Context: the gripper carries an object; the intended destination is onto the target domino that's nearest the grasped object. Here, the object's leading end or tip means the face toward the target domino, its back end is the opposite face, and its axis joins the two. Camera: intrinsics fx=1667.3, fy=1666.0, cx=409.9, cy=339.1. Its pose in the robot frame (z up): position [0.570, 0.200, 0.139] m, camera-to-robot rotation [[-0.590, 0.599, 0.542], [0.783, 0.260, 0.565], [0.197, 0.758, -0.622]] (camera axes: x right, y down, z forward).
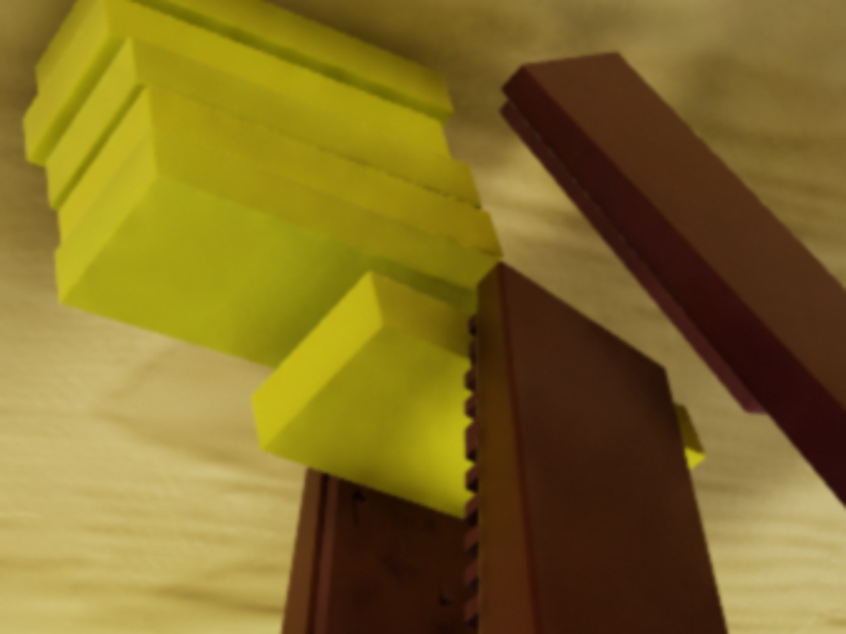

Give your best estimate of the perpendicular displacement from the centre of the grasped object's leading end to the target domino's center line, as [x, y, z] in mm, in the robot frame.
[5.4, -17.6, 0.0]

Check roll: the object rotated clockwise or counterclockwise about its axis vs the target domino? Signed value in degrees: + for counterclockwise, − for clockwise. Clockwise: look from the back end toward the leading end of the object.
-3

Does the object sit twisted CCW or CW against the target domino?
It sits twisted 3° CW.

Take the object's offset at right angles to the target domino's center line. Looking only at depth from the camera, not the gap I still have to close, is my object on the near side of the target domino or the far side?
It's on the far side.

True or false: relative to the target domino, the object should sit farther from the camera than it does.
False

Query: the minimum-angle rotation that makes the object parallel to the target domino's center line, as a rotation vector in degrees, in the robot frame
[-2, 3, 0]

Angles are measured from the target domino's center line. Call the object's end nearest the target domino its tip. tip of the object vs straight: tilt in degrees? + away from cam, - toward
+3°

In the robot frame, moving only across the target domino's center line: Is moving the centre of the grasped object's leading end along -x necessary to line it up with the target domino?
No

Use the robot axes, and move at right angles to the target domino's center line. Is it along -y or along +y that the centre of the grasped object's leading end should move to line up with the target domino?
-y

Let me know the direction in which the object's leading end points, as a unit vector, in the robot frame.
[0.05, 0.03, -1.00]

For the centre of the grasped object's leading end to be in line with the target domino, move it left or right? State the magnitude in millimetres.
Left, 16.3 mm

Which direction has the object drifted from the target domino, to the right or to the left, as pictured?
It has drifted to the right.
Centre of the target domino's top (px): (295,305)
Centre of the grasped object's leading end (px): (477,401)
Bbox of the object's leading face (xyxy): [249, 268, 686, 509]
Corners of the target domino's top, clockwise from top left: (158,174), (516,304), (406,411), (55,306)
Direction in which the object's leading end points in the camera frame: [-0.20, -0.72, 0.67]
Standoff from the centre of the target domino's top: 11.6 mm
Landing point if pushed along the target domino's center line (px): (454,318)
